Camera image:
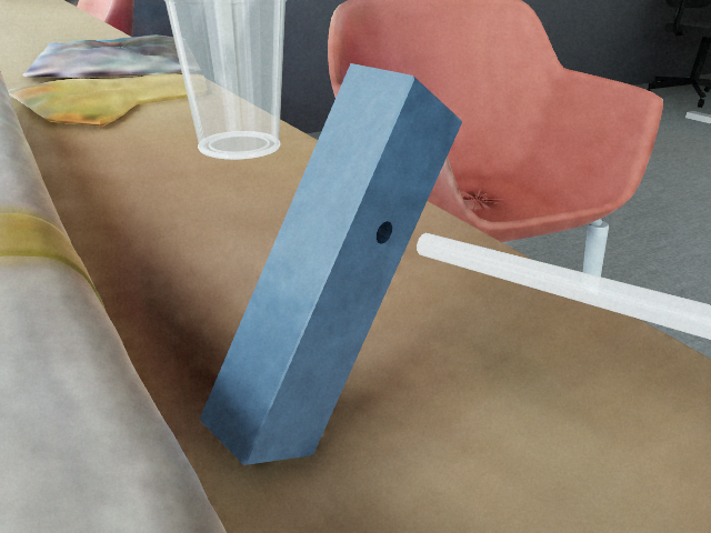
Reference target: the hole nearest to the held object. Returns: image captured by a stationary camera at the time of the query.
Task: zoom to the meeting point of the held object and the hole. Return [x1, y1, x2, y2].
[330, 140, 520, 330]
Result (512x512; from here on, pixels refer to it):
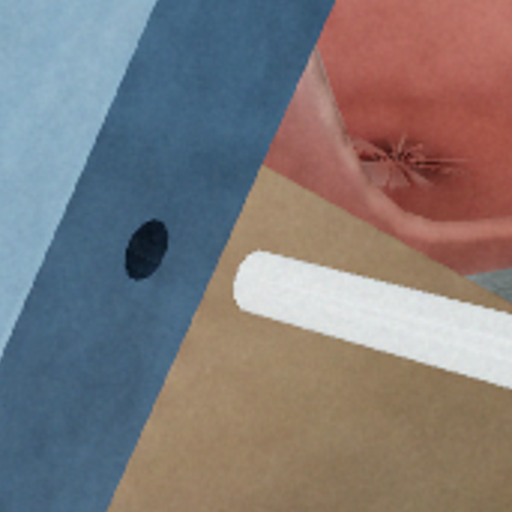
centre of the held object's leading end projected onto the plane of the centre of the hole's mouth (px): (142, 232)
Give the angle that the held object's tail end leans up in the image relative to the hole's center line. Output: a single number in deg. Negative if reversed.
7
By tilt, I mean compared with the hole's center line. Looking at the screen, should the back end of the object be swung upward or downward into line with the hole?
downward
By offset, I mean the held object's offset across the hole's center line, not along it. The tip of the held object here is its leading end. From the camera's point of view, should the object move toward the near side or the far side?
Toward the far side.
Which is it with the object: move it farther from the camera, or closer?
Move it farther from the camera, 2 mm.
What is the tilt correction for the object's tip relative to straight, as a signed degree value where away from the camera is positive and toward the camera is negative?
-5°
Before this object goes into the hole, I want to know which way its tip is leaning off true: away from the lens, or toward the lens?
Away from the lens
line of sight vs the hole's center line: 54°
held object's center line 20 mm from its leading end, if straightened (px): (432, 359)
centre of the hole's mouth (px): (146, 250)
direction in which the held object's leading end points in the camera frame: [-0.69, -0.24, 0.68]
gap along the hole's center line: 15 mm
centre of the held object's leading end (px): (254, 281)
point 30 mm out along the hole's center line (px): (390, 359)
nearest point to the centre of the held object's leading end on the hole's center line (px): (257, 299)
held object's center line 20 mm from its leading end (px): (434, 330)
